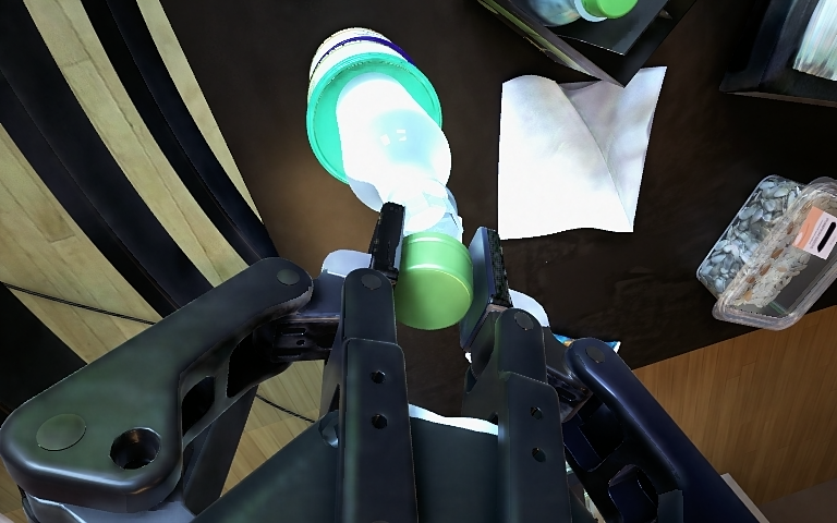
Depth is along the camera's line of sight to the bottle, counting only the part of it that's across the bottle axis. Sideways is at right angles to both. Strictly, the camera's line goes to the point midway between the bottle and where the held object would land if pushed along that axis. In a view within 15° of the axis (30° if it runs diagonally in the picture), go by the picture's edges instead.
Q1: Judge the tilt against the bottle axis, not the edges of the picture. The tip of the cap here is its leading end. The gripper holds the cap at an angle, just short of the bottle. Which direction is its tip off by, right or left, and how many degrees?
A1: Right, 17 degrees

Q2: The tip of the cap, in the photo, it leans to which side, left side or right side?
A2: right

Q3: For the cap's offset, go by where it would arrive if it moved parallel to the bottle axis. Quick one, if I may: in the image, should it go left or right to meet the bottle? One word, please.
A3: right

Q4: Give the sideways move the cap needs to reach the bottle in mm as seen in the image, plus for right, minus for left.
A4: +4.7 mm

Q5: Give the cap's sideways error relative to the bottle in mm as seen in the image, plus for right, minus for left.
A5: -4.7 mm

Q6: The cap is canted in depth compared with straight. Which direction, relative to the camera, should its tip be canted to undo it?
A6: Away from the camera

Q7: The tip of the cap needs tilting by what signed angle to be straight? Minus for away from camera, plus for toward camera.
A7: -3°

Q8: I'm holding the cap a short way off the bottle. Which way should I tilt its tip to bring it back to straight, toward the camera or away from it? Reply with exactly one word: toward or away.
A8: away

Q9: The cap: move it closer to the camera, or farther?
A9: Closer
